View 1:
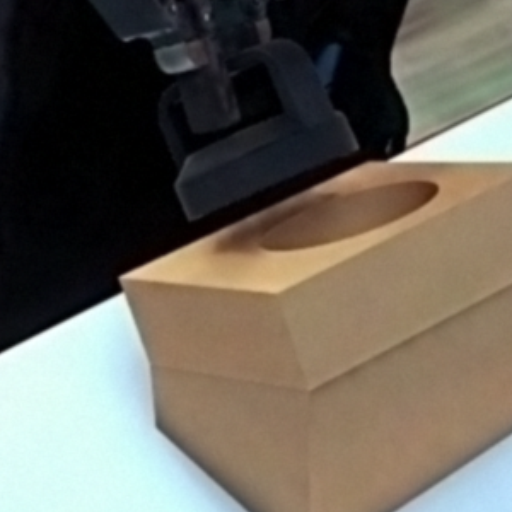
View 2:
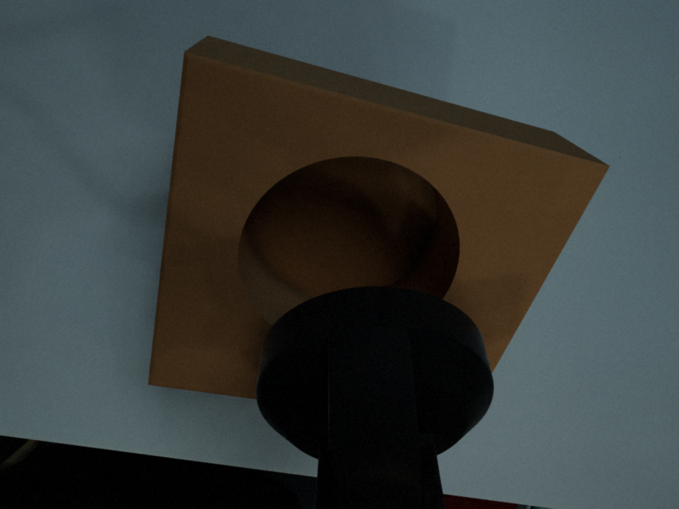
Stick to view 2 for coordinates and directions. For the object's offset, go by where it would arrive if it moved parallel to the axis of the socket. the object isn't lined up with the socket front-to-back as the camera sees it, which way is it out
back, away from the camera
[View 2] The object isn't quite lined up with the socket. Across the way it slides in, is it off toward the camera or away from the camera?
away
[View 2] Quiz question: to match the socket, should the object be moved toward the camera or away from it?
Toward it
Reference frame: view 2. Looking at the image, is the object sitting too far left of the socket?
No
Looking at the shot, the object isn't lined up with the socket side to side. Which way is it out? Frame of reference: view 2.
Right
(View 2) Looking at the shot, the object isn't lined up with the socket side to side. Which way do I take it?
Left
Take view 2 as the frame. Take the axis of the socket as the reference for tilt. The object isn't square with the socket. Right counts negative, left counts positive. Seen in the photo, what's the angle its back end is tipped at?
6°
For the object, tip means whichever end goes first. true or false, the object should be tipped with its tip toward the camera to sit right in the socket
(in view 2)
false
